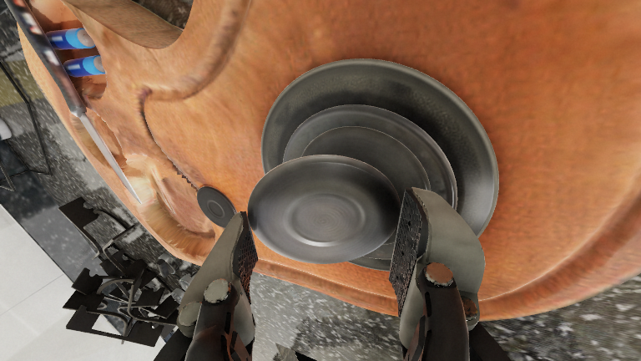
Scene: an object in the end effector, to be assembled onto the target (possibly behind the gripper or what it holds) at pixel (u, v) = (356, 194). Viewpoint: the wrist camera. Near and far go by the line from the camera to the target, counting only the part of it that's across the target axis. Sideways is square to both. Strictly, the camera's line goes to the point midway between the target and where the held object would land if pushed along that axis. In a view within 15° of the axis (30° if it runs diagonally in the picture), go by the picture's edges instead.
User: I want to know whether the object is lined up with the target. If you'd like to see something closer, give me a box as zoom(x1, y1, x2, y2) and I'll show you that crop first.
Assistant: zoom(170, 21, 510, 361)
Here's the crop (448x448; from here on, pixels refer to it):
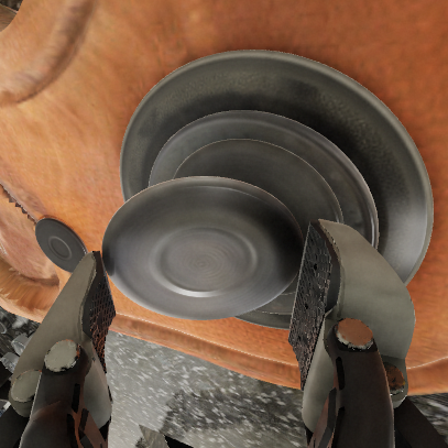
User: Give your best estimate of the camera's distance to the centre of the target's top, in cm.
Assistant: 14.5 cm
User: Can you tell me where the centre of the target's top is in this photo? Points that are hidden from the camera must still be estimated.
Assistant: (245, 228)
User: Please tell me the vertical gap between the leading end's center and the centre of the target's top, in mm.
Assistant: 21.5 mm
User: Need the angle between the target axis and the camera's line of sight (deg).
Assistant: 39.0°
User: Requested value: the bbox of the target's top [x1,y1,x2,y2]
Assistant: [166, 143, 340, 297]
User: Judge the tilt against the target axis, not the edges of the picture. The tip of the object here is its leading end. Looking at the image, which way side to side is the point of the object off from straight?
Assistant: Left
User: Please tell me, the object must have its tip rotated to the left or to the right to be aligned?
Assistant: To the right.
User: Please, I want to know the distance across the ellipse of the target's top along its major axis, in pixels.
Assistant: 184 px
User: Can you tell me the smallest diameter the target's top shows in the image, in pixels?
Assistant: 142 px
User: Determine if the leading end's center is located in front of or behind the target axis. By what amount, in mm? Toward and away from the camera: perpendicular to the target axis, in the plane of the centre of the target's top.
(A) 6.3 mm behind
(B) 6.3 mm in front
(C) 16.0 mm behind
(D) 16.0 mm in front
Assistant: A
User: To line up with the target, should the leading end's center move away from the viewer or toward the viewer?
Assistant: toward
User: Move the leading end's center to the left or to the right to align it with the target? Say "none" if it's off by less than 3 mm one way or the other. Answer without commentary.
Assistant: right
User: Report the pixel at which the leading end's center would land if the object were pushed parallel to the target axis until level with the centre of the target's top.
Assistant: (223, 227)
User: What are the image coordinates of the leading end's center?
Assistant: (202, 257)
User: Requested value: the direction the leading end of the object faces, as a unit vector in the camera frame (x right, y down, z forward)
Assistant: [0.00, -0.63, 0.78]
